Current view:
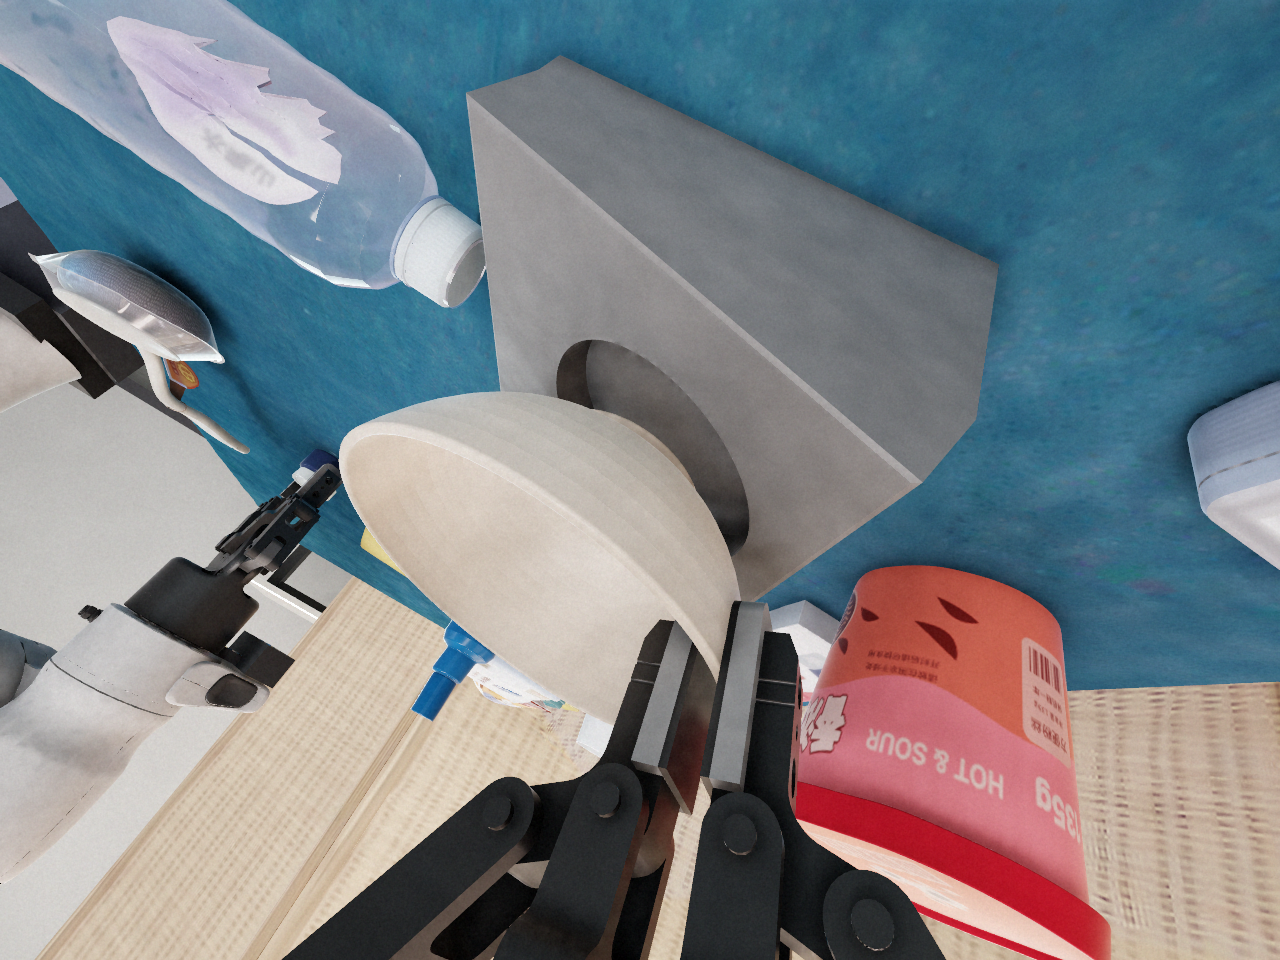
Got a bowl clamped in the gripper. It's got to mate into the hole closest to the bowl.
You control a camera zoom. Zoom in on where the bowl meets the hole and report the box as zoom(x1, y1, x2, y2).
zoom(320, 290, 860, 830)
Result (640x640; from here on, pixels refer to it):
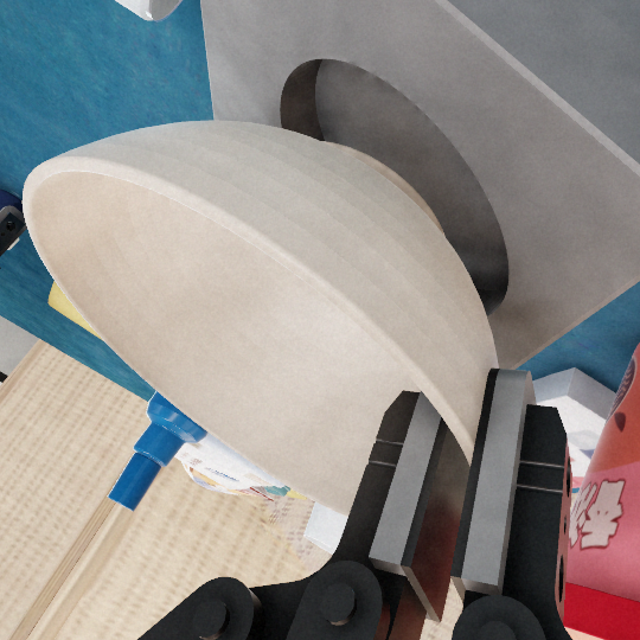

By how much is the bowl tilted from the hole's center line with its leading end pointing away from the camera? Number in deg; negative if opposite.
+11.5

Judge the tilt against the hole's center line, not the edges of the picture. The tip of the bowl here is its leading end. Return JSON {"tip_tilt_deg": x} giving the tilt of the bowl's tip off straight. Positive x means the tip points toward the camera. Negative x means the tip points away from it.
{"tip_tilt_deg": -11.5}

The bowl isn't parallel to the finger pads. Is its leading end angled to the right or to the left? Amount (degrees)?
Right, 13.3°

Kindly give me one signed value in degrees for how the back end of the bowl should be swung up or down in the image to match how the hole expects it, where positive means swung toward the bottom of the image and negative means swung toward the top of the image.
-10.8°

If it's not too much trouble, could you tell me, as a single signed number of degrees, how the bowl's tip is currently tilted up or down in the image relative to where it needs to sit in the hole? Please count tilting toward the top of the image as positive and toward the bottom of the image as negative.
+10.8°
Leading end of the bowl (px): [354, 224]
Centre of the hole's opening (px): [380, 198]
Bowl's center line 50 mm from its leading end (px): [238, 368]
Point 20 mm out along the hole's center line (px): [326, 240]
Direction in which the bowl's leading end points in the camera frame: [0.50, -0.65, 0.58]
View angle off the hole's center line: 63.6°
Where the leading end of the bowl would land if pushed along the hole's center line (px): [381, 202]
